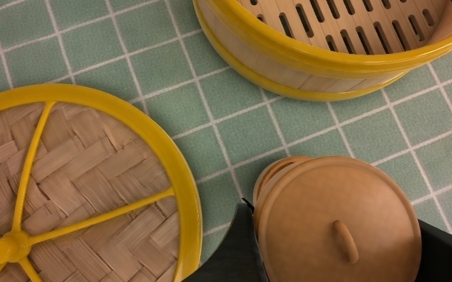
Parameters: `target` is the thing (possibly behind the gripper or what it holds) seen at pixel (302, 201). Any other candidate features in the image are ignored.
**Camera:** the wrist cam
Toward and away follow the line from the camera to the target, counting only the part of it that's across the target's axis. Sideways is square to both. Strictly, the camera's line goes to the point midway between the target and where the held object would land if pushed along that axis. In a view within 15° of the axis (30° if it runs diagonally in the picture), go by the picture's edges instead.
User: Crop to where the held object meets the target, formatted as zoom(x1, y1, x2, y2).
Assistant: zoom(172, 2, 452, 282)
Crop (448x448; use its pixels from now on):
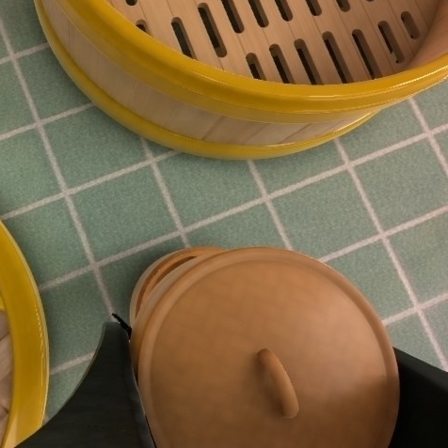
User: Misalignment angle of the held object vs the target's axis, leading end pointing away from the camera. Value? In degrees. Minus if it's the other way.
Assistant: 1
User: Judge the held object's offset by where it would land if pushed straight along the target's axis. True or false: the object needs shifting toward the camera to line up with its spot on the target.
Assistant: False
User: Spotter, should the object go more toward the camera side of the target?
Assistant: No
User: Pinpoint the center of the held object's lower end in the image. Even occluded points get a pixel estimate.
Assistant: [239, 361]
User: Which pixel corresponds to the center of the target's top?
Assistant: [209, 319]
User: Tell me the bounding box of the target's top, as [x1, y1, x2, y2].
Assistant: [140, 250, 278, 391]
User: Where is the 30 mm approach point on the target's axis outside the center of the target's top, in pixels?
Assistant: [237, 329]
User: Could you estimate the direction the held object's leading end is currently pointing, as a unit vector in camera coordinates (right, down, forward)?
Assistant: [0.00, 0.12, 0.99]
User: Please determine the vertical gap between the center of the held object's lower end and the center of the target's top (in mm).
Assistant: 56 mm
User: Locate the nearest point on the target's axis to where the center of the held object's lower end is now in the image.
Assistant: [275, 342]
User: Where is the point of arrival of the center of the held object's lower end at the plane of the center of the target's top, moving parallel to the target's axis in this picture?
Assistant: [185, 331]
